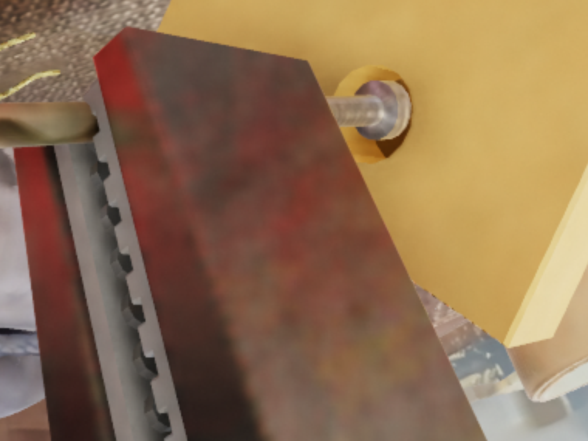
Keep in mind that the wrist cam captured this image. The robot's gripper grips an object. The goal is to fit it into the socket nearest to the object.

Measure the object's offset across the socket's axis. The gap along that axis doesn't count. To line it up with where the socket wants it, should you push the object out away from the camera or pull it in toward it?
Push out
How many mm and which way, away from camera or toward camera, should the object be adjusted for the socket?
6.5 mm away from the camera.
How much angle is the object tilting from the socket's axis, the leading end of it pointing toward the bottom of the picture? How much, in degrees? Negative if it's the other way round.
-7
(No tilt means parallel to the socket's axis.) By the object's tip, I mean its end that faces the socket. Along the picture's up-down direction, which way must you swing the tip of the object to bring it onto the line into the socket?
Downward
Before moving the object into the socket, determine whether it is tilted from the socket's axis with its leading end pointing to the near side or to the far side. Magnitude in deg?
Near side, 4 degrees
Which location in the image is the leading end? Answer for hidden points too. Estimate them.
(391, 109)
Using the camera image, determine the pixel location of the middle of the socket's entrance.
(370, 113)
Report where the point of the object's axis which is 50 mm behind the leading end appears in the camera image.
(57, 123)
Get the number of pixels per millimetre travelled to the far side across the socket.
6.6
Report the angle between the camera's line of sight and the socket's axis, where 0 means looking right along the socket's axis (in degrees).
30 degrees
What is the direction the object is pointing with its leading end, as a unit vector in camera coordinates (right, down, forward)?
[0.62, 0.10, 0.78]
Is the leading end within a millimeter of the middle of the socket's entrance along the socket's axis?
No
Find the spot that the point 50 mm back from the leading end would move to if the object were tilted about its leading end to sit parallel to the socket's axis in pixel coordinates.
(100, 52)
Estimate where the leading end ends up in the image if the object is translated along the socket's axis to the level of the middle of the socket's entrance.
(415, 114)
